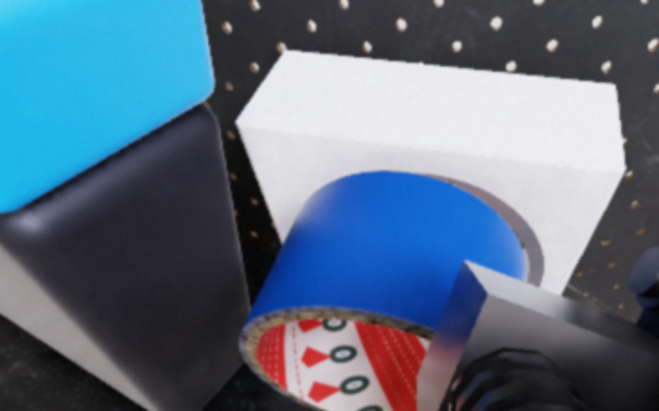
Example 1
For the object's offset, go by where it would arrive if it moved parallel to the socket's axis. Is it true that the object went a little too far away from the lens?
No
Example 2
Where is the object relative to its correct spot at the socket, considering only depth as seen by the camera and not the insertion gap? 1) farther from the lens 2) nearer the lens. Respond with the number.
2
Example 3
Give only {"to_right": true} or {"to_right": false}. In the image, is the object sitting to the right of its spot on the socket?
{"to_right": false}
